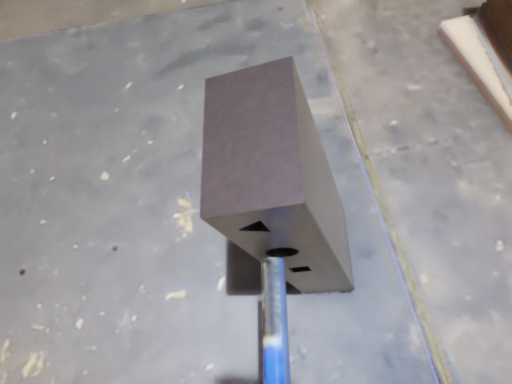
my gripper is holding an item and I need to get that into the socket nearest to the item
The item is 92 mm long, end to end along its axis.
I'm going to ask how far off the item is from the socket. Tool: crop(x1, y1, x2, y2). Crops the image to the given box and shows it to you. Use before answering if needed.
crop(200, 234, 350, 384)
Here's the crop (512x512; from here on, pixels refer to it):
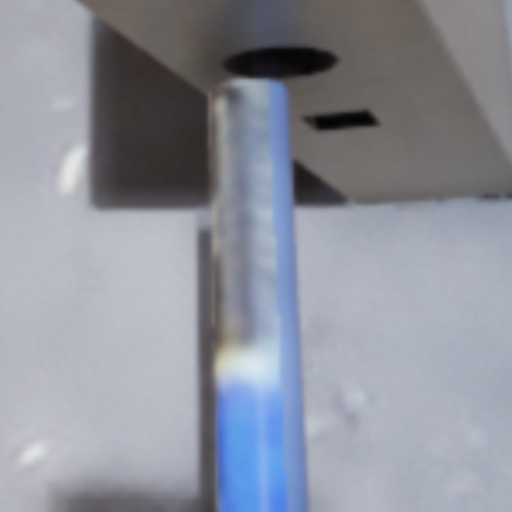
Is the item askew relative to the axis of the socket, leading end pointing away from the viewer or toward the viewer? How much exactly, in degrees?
away, 5°
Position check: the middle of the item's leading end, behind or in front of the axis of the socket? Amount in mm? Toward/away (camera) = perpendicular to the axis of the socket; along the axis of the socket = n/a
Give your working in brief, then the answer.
Leading end at (248, 91), socket at (280, 63)
Gap along the axis ≈ 2.1 mm
Pushed straight in, it lands at (247, 72)
Its miss has a component of 7.9 px away from the viewer
Scale that way ≈ 2.53 px/mm
Offset = 7.9 / 2.53 = 3.1 mm
Final answer: behind, 3.1 mm
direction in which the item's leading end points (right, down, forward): [-0.01, -0.87, 0.49]
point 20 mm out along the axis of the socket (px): (291, 263)
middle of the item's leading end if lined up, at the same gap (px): (281, 82)
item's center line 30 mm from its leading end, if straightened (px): (262, 400)
